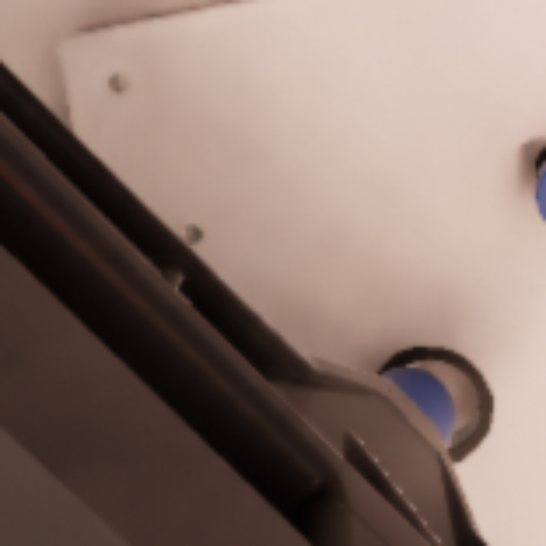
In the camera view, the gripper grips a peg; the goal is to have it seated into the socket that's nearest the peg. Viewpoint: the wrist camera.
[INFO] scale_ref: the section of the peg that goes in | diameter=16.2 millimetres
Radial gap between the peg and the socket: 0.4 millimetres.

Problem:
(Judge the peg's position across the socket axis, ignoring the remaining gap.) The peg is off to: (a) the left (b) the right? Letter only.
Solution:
a

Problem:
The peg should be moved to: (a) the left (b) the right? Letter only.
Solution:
b

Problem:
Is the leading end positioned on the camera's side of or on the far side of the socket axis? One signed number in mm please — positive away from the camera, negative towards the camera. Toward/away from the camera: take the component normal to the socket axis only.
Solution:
-0.7

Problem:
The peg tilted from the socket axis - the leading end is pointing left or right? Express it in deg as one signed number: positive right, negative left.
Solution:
8

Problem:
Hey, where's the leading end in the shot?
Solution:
[409, 413]

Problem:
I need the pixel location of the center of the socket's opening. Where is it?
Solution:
[431, 406]

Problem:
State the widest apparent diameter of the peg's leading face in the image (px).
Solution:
98

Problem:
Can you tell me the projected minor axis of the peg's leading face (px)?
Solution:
90

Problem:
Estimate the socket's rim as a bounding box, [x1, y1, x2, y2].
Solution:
[384, 359, 479, 453]

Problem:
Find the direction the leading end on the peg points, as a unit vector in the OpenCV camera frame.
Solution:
[0.23, 0.04, 0.97]

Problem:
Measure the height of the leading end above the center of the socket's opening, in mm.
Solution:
6.9

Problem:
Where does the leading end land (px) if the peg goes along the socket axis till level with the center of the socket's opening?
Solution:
[414, 397]

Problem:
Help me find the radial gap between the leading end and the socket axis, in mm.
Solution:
3.5
